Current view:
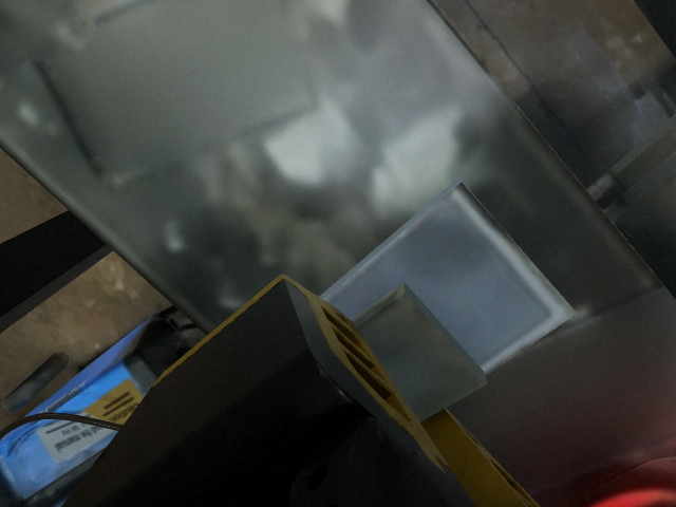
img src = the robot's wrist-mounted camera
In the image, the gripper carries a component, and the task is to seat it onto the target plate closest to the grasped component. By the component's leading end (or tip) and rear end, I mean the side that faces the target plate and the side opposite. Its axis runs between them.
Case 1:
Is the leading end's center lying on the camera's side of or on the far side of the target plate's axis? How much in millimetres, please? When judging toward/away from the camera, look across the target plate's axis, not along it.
0.2 mm to the far side
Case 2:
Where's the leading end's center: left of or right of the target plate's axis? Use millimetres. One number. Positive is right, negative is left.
-0.7
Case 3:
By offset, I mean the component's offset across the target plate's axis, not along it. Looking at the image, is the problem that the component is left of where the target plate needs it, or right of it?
It's left of it.
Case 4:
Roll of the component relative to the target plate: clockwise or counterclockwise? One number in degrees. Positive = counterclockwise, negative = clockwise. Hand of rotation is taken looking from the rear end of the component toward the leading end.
0
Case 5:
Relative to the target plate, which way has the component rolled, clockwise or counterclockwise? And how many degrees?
0°
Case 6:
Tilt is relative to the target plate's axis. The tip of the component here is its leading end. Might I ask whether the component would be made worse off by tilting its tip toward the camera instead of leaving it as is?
Yes
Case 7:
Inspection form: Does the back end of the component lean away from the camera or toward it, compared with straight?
The back end leans 8° away from the camera.
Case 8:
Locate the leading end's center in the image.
(356, 385)
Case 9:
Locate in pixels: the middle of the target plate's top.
(360, 370)
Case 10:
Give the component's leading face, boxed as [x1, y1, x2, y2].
[235, 281, 488, 469]
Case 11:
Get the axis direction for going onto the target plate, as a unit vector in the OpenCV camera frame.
[0.06, -0.34, 0.94]
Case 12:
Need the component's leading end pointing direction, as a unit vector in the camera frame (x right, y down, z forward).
[0.07, -0.47, 0.88]
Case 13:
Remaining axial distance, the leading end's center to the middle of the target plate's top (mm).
6.6 mm
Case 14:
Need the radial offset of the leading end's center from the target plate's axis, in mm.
0.7
